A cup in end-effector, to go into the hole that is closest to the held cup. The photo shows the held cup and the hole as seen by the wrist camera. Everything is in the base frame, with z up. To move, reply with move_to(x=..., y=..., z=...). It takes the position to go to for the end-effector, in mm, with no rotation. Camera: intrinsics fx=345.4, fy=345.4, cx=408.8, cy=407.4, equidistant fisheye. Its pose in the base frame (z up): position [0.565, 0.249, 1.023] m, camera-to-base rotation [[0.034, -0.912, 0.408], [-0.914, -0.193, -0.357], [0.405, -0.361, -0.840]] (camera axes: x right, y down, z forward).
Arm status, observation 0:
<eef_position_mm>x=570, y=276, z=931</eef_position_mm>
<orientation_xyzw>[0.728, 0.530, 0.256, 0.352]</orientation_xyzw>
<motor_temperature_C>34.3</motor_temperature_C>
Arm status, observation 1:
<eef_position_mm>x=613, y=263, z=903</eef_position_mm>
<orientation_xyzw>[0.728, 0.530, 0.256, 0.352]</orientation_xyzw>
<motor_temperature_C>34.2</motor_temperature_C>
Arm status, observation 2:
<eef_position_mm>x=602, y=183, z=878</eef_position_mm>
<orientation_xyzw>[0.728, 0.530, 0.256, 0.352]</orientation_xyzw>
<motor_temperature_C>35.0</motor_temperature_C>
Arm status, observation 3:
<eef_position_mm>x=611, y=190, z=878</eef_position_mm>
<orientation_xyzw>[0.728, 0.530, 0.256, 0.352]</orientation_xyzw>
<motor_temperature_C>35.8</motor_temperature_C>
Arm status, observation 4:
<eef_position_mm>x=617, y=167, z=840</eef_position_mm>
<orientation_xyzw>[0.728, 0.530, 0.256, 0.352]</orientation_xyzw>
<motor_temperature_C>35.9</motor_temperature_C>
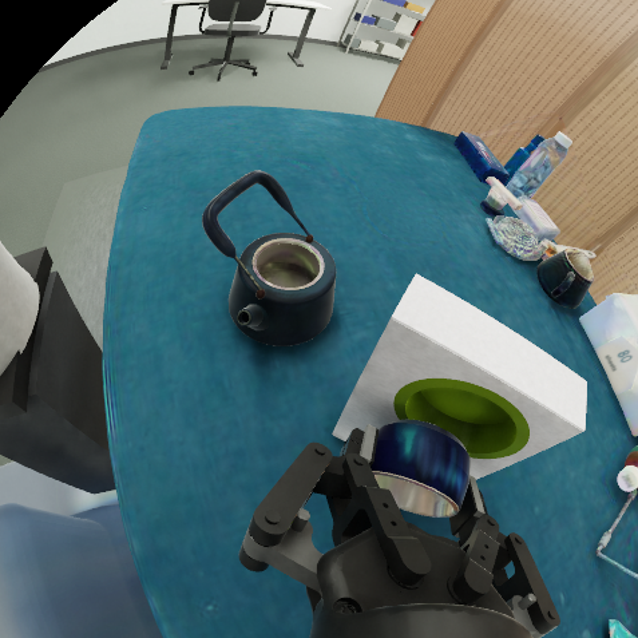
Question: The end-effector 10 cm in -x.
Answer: move_to(x=517, y=167, z=840)
